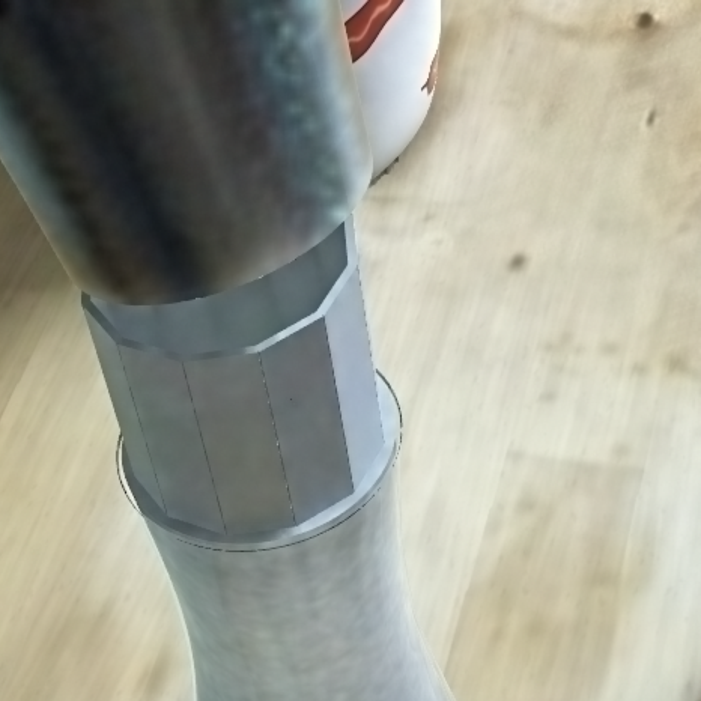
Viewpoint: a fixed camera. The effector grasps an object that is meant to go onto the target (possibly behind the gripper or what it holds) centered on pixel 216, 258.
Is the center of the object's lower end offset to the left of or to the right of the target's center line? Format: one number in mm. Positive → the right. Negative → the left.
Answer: 1.6
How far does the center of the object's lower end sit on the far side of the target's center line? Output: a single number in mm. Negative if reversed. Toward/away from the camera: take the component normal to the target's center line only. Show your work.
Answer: Lower end at (216, 207), target at (216, 258)
Gap along the axis ≈ 7.3 mm
Pushed straight on, it lands at (224, 244)
Its miss has a component of 12.0 px further from the camera
Scale that way ≈ 4.51 px/mm
Offset = 12.0 / 4.51 = 2.7 mm
Final answer: 2.7
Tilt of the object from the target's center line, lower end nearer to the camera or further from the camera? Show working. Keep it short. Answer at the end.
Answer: Lower end at (216, 207)
30 mm back along its center line: (145, 23)
If it were straight, that would be at (178, 38)
The difference has a component of 27.7 px further from the camera
At about 4.4 px/mm, that's 27.7 / 4.4 = 6.3 mm
Its rear end leans asin(6.3 / 30) = 12° that way, so its lower end points nearer to the camera
Final answer: nearer
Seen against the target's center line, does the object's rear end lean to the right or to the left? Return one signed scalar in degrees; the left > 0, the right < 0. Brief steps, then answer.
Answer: Lower end at (216, 207)
30 mm back along its center line: (145, 23)
If it were straight, that would be at (178, 38)
The difference has a component of 29.9 px to the left
At about 7.38 px/mm, that's 29.9 / 7.38 = 4.1 mm
Its rear end leans asin(4.1 / 30) = 8° that way, so its lower end points to the right
Final answer: 8
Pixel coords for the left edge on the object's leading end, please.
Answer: (64, 263)
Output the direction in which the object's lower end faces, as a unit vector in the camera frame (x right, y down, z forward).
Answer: [0.33, 0.72, 0.61]
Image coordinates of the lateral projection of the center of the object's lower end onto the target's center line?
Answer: (208, 221)
